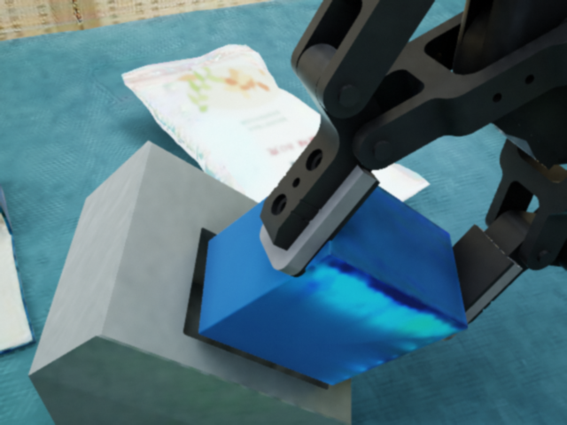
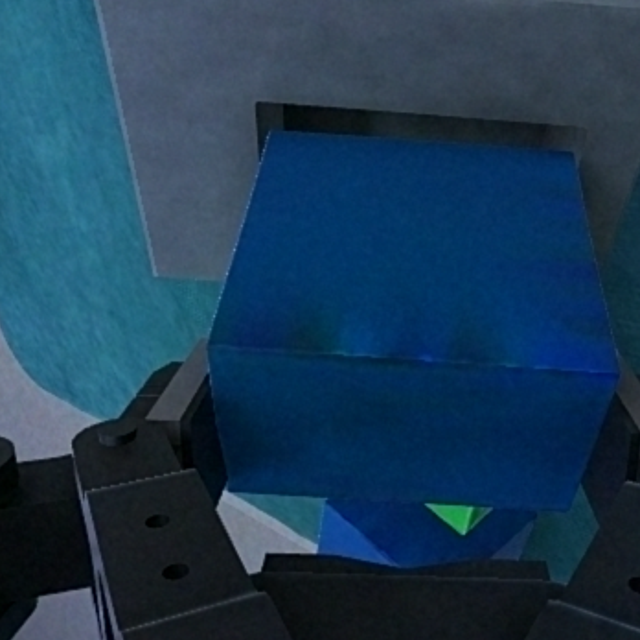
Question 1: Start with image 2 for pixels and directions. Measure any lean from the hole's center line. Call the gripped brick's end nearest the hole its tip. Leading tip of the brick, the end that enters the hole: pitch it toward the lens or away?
Toward the lens

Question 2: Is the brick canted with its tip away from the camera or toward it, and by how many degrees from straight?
Tip away from the camera, 4°

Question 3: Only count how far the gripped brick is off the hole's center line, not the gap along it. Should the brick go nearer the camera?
Yes

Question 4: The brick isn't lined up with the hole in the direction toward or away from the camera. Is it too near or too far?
Too far
